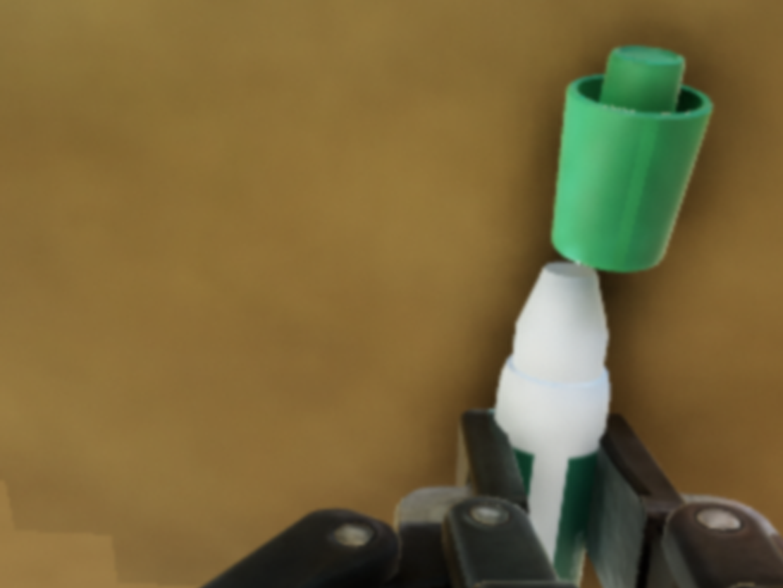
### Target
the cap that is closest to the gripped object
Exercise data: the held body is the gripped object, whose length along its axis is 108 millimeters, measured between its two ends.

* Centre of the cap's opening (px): (606, 247)
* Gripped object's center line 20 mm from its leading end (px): (554, 386)
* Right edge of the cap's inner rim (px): (657, 256)
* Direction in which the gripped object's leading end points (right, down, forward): [0.04, -0.93, -0.38]
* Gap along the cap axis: 6.3 mm
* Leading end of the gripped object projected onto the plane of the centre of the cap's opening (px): (577, 232)
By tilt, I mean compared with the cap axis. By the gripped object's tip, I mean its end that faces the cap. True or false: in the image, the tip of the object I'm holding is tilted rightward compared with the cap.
False
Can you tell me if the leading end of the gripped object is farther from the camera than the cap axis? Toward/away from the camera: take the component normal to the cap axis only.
Yes
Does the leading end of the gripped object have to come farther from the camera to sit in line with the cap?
No
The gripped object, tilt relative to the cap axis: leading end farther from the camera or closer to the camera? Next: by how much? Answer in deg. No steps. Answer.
9° farther
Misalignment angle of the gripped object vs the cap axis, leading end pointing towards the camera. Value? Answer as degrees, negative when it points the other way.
-9
